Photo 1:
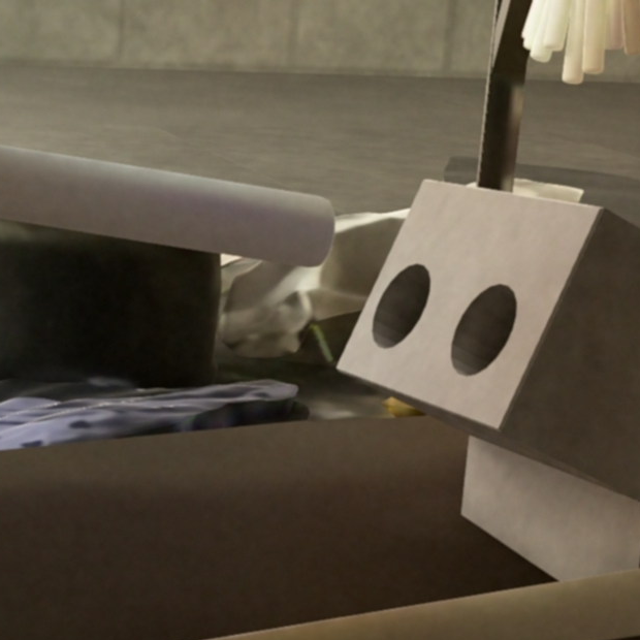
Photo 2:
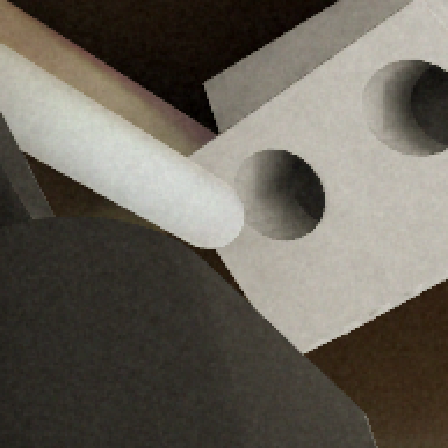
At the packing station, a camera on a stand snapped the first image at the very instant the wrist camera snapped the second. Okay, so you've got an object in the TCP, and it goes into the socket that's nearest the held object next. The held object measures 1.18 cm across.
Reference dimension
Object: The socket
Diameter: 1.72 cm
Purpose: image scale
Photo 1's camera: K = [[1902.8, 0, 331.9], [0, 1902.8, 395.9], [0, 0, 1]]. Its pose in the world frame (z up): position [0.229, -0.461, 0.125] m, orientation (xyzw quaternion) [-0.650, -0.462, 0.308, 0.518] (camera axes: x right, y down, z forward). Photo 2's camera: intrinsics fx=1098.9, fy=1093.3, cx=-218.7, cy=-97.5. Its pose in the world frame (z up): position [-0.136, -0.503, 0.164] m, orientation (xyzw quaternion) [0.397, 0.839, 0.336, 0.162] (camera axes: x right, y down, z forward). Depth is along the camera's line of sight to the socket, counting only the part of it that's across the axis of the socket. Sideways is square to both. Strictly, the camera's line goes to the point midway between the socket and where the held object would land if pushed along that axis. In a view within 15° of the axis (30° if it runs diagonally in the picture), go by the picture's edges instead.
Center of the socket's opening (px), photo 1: (483, 329)
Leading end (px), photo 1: (327, 234)
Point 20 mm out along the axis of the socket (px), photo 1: (391, 281)
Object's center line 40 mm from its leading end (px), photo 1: (85, 195)
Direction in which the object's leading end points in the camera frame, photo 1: [0.94, 0.13, 0.30]
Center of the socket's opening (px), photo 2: (277, 194)
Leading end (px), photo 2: (214, 216)
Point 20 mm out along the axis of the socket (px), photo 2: (235, 202)
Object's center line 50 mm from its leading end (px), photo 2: (56, 124)
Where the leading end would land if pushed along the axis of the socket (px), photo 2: (289, 201)
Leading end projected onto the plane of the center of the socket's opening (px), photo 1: (485, 318)

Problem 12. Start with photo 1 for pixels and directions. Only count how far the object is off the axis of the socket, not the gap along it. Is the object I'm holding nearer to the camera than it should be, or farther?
It's farther than it should be.

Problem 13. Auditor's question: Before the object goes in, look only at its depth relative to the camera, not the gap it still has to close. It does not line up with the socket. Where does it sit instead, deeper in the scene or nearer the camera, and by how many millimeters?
Deeper in the scene, 1.3 mm

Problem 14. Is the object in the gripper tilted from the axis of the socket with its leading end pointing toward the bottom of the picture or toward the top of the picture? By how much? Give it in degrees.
Up, 18 degrees

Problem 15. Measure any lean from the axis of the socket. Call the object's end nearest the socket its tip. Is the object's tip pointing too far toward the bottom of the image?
No

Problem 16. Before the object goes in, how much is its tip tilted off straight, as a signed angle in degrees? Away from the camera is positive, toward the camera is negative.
-8°

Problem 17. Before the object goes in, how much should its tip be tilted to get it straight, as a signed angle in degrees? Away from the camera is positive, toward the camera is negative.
+8°
